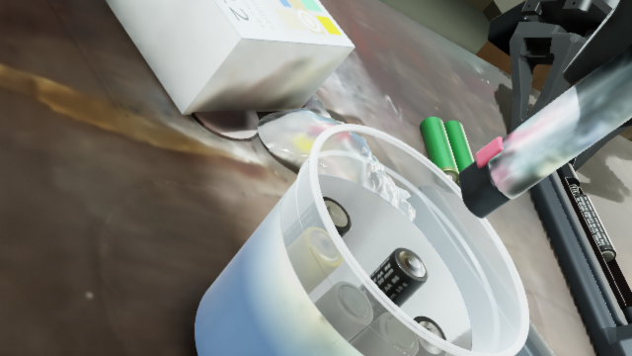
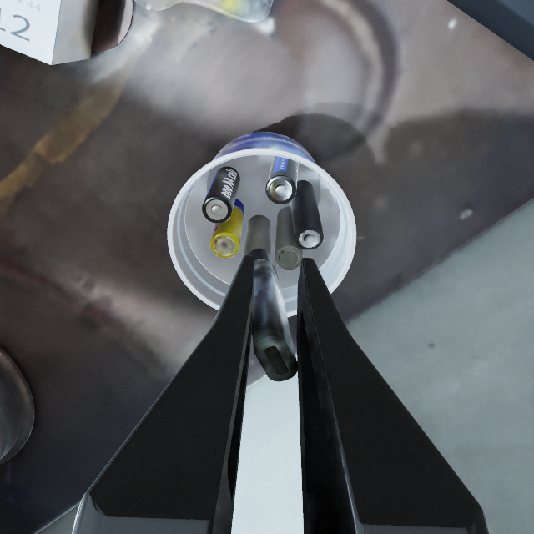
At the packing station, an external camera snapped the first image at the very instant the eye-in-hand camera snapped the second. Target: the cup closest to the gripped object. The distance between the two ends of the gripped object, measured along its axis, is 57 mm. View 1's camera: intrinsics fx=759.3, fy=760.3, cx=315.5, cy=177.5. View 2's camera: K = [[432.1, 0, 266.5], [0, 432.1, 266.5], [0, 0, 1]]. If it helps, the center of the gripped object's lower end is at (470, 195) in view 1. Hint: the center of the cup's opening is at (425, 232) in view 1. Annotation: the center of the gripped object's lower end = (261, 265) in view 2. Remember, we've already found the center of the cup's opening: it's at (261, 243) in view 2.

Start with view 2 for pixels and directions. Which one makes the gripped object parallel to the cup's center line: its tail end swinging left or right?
Left
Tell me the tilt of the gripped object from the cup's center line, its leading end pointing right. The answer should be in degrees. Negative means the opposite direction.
-5
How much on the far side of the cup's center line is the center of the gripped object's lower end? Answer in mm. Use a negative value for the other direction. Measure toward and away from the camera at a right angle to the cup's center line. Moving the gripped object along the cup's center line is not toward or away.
1.0
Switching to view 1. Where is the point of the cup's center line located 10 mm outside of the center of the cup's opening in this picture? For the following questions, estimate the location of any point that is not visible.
(450, 210)
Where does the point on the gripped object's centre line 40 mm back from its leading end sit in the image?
(594, 106)
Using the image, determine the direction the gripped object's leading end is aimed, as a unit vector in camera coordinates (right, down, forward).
[-0.67, 0.56, 0.49]
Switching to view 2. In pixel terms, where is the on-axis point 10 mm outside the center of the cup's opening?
(261, 254)
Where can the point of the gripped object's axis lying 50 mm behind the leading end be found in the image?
(274, 345)
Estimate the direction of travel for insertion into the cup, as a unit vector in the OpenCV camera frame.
[0.01, -0.48, 0.88]
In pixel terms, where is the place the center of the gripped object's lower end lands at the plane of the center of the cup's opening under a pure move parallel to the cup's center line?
(262, 246)
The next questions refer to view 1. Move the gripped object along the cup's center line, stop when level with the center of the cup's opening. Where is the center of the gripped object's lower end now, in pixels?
(425, 234)
